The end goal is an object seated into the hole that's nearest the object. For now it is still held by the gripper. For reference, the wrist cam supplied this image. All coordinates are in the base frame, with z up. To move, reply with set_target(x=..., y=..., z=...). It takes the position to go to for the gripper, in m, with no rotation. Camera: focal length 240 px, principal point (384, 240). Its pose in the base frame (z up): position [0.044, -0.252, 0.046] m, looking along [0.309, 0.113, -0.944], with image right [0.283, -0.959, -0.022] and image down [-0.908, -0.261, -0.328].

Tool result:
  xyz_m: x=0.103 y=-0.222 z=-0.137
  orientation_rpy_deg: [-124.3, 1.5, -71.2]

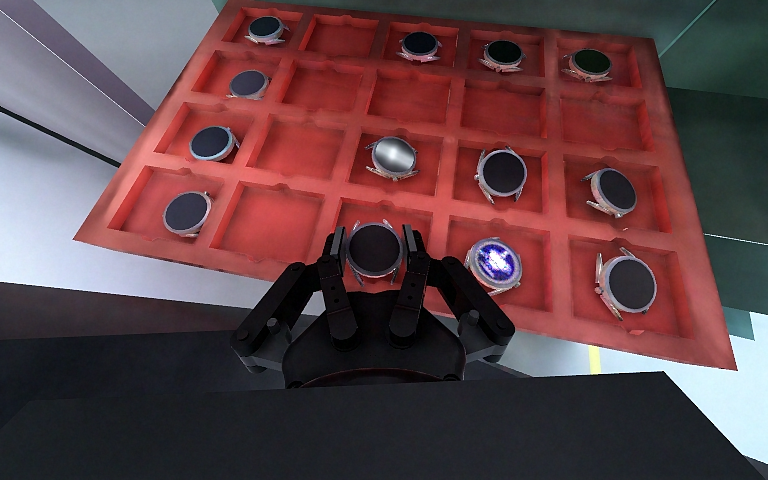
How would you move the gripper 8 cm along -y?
set_target(x=0.103, y=-0.302, z=-0.137)
